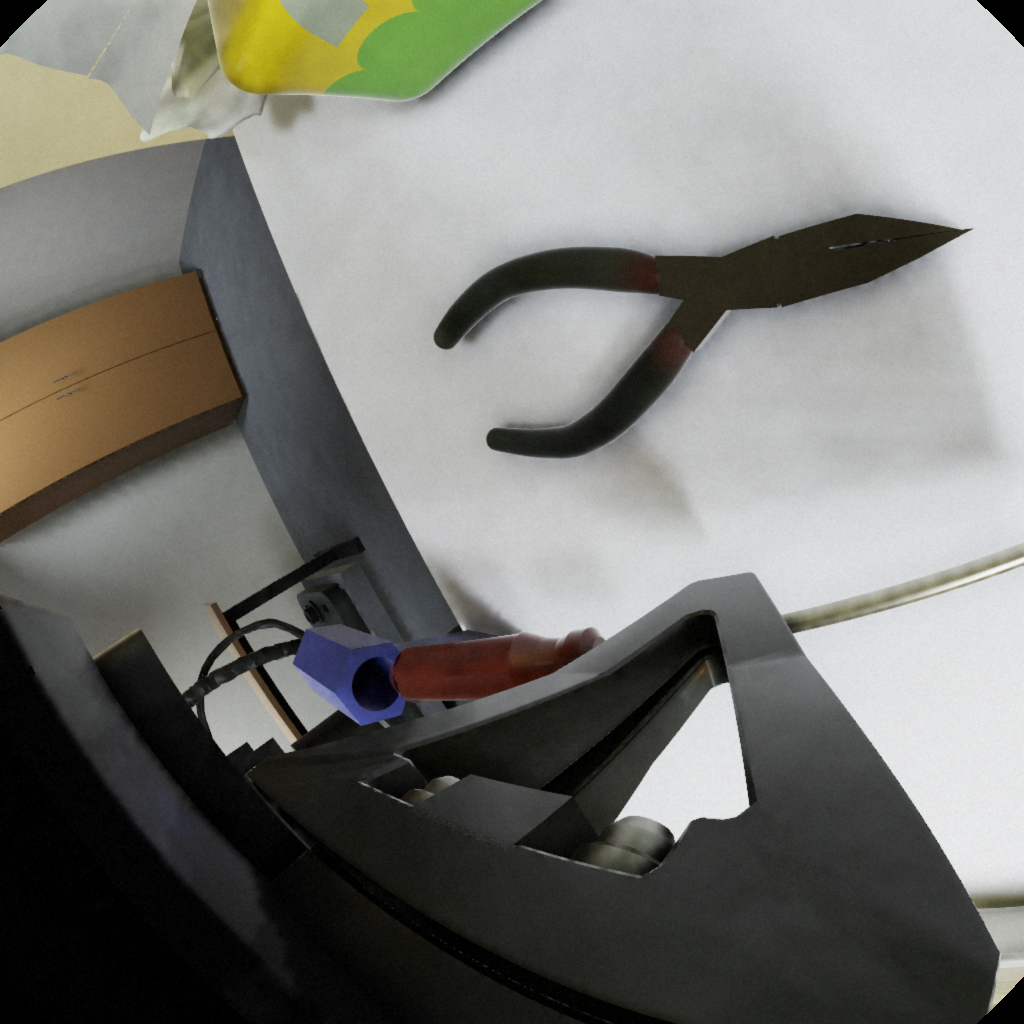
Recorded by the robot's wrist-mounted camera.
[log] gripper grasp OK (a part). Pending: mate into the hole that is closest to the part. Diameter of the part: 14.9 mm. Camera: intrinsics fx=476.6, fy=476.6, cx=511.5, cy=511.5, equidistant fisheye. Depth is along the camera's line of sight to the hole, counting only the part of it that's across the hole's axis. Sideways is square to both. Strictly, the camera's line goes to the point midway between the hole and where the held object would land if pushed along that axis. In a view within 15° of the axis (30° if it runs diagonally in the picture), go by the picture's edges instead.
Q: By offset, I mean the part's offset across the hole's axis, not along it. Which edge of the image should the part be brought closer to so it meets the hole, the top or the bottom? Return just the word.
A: bottom

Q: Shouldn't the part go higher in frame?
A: No

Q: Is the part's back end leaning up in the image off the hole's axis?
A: yes

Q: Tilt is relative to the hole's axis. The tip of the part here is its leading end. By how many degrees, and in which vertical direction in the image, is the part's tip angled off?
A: 16° down
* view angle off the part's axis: 39°
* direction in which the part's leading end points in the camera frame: [-0.78, 0.27, 0.56]
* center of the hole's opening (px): (377, 684)
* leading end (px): (401, 675)

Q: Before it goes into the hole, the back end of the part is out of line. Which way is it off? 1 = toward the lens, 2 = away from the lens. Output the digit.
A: 2

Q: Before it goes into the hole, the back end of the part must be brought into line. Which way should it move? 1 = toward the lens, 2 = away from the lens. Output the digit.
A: 1
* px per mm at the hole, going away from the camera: 3.0
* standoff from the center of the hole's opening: 11.3 mm
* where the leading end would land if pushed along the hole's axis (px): (381, 667)
